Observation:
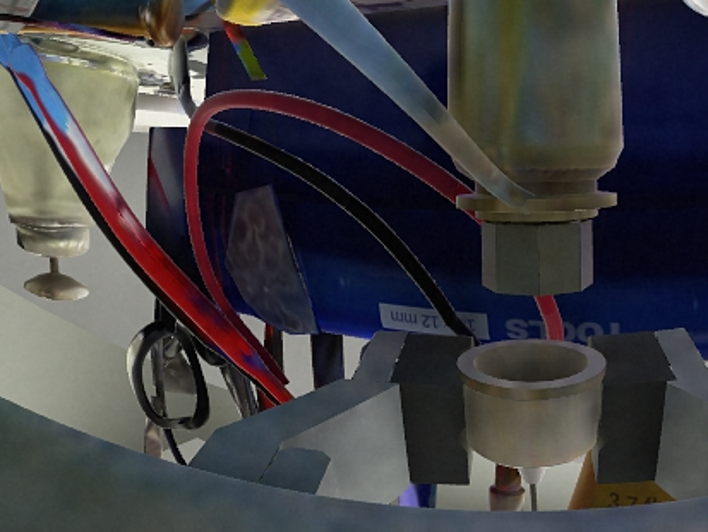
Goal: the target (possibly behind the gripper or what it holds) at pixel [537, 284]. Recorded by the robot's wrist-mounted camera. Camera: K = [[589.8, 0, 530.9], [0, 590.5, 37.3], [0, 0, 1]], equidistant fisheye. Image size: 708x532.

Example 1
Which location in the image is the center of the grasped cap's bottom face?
[531, 361]

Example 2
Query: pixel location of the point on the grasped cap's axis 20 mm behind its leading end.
[532, 484]

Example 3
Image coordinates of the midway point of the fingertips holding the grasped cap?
[530, 369]

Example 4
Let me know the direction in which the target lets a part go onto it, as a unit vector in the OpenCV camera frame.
[-0.02, -0.97, 0.22]

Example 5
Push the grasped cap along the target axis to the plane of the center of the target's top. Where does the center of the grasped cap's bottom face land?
[530, 280]

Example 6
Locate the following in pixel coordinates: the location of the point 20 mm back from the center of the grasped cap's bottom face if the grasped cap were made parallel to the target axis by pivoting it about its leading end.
[533, 486]

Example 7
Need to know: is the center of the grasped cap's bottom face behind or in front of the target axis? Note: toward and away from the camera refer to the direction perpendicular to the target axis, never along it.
behind

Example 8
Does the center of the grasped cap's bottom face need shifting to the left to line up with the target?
no

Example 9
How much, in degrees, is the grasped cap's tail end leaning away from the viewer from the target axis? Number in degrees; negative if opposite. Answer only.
1.9

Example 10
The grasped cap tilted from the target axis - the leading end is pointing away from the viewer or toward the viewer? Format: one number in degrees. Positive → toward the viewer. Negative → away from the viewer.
1.9
